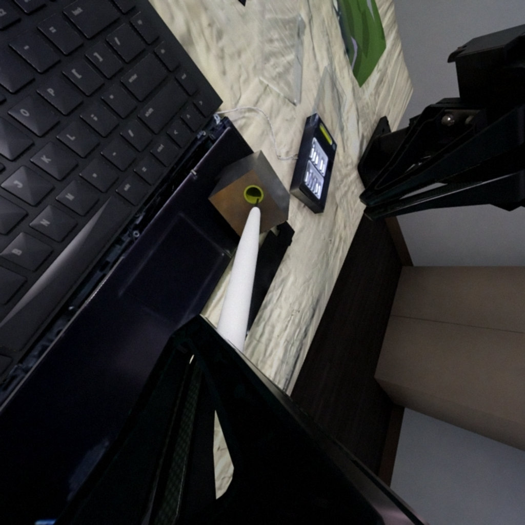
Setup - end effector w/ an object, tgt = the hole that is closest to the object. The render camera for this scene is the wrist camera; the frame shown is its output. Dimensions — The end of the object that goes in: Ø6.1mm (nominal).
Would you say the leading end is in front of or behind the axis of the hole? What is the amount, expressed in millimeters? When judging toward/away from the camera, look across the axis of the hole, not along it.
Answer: behind, 0.1 mm
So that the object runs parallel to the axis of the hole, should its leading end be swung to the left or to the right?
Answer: right
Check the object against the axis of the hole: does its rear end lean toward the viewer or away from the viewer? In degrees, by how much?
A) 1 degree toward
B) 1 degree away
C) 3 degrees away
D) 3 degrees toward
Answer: D
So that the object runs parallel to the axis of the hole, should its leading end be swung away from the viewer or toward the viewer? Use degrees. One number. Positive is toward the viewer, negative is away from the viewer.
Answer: 3
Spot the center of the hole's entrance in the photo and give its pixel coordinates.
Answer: (253, 194)
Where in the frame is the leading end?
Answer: (258, 198)
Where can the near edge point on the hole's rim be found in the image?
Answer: (255, 187)
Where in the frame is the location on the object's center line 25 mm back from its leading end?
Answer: (254, 215)
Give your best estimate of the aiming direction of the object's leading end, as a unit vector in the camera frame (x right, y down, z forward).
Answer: [0.07, -0.62, 0.78]
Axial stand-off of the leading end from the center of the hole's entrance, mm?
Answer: 2.6 mm
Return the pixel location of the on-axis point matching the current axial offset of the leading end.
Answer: (253, 196)
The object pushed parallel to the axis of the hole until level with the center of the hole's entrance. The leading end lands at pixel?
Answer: (258, 196)
